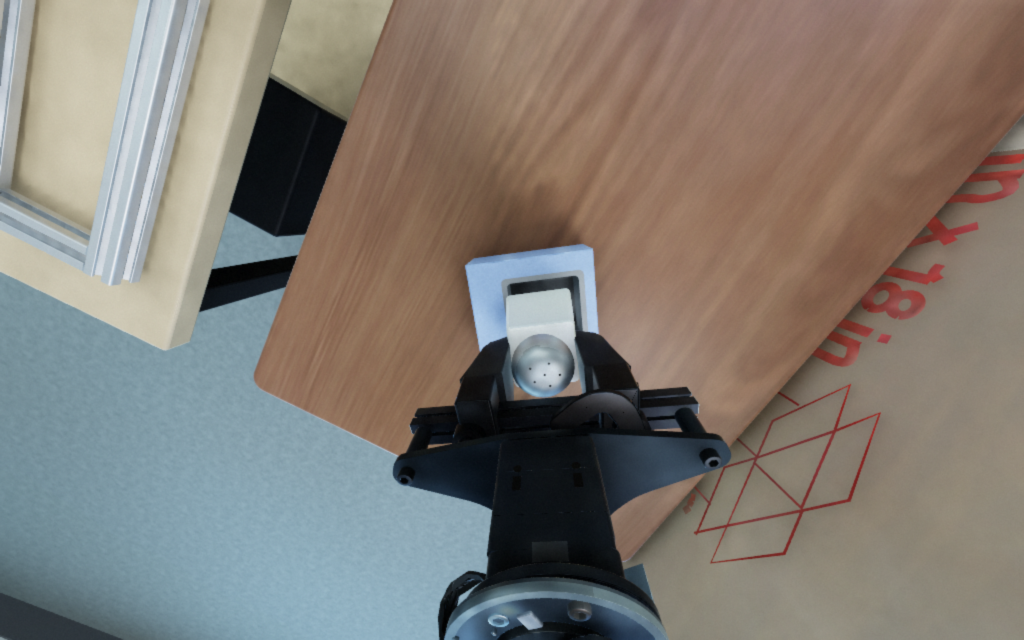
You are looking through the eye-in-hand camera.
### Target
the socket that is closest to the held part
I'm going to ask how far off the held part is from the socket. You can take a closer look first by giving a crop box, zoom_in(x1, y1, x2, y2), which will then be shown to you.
zoom_in(440, 230, 620, 410)
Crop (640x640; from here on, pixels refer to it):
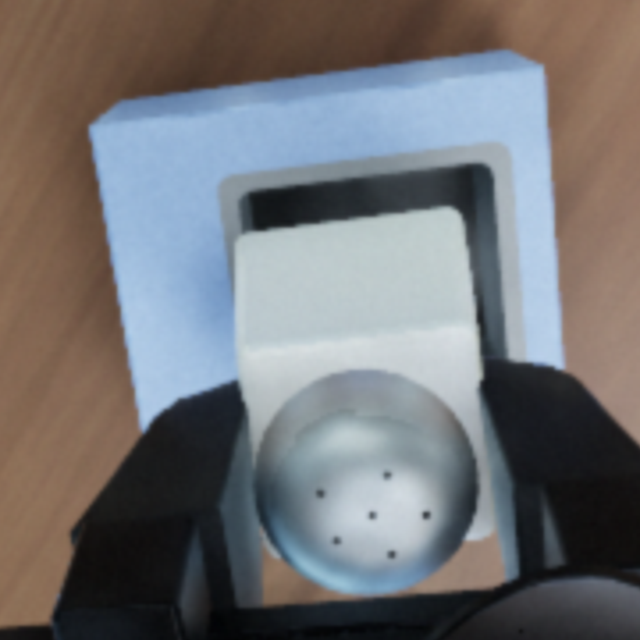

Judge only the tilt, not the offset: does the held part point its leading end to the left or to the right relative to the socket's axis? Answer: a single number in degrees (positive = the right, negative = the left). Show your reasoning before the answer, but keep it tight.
Leading end at x=358, y=321
50 mm back along its center line: x=368, y=433
If it were straight, that would be at x=376, y=436
The difference has a component of 6.9 px to the left
At about 7.99 px/mm, that's 6.9 / 7.99 = 0.9 mm
Its rear end leans asin(0.9 / 50) = 1° that way, so its leading end points to the right
Answer: +1

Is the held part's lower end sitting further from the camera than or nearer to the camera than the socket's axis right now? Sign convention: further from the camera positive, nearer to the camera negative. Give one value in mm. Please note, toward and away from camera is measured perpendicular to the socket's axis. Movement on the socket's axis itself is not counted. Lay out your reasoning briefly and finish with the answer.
Leading end at x=358, y=321, socket at x=376, y=294
Gap along the axis ≈ 1.3 mm
Pushed straight in, it lands at x=358, y=319
Its miss has a component of 21.6 px further from the camera
Scale that way ≈ 5.8 px/mm
Offset = 21.6 / 5.8 = 3.7 mm
Answer: +3.7

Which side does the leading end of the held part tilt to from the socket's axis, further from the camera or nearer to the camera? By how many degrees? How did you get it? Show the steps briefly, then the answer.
Leading end at x=358, y=321
50 mm back along its center line: x=368, y=433
If it were straight, that would be at x=376, y=436
The difference has a component of 4.5 px nearer to the camera
At about 7.41 px/mm, that's 4.5 / 7.41 = 0.6 mm
Its rear end leans asin(0.6 / 50) = 1° that way, so its leading end points further from the camera
Answer: Further, 1°

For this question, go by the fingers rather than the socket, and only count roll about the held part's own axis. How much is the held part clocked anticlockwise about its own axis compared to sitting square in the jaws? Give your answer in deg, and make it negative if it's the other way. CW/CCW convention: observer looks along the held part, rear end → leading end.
+1

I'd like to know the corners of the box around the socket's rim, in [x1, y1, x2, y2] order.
[236, 160, 510, 418]

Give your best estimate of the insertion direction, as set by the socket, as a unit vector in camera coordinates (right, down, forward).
[0.04, -0.29, 0.96]

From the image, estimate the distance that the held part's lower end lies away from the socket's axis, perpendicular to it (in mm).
5.2 mm
